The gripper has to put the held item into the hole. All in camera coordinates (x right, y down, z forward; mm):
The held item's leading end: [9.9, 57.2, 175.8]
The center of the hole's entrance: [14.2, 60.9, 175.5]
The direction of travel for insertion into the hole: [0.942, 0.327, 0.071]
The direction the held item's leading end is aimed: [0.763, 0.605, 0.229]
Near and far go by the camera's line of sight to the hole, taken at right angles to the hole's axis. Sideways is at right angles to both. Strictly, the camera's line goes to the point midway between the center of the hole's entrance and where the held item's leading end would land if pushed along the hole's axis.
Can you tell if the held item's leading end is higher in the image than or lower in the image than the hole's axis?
higher
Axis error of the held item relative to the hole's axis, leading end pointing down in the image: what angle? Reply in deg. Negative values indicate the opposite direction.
15
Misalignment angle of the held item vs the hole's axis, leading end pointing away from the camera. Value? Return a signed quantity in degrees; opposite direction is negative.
15
